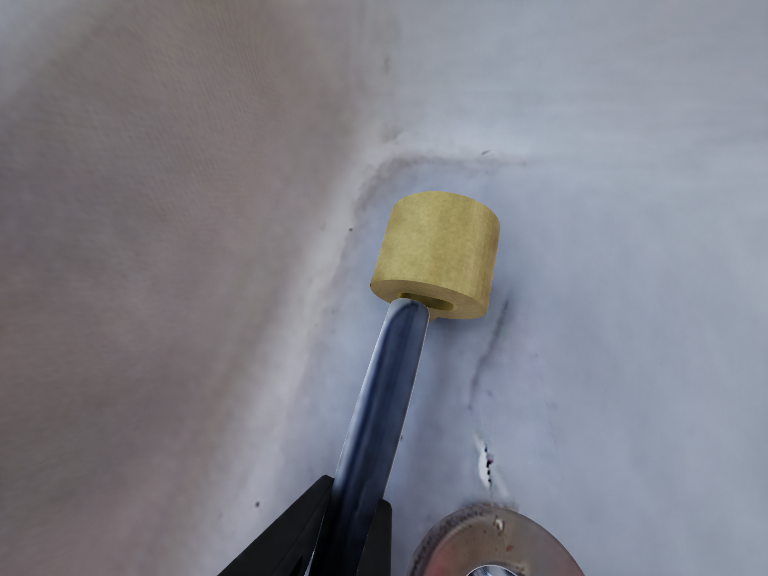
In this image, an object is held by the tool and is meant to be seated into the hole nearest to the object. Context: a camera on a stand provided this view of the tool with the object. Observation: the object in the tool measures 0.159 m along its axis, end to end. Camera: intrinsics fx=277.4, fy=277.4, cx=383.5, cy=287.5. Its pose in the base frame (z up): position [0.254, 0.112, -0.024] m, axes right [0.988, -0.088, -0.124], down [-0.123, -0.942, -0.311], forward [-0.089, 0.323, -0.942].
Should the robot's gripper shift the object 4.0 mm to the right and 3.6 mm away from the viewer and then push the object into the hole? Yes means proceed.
No. Tilt the object's back end 3° to the right and 2° toward the viewer, pivoting on its leading end. Then make that move, and push it straight in.
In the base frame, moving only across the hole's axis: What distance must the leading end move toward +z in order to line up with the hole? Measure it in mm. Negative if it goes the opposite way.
-3.8
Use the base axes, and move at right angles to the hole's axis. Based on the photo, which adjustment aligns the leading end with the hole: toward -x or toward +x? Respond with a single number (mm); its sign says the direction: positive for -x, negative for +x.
-3.6
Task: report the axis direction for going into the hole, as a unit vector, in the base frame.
[0.34, 0.94, 0.00]
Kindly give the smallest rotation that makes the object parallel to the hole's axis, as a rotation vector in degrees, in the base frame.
[-2, 1, 3]
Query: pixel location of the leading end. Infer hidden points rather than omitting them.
[412, 300]
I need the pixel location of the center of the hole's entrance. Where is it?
[425, 301]
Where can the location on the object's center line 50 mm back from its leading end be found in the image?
[361, 476]
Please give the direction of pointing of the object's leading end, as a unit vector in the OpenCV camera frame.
[0.30, -0.93, 0.23]
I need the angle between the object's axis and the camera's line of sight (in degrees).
78°
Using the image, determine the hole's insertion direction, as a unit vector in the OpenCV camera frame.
[0.25, -0.93, 0.27]
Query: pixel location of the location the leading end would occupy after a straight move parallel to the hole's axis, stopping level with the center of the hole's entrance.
[413, 296]
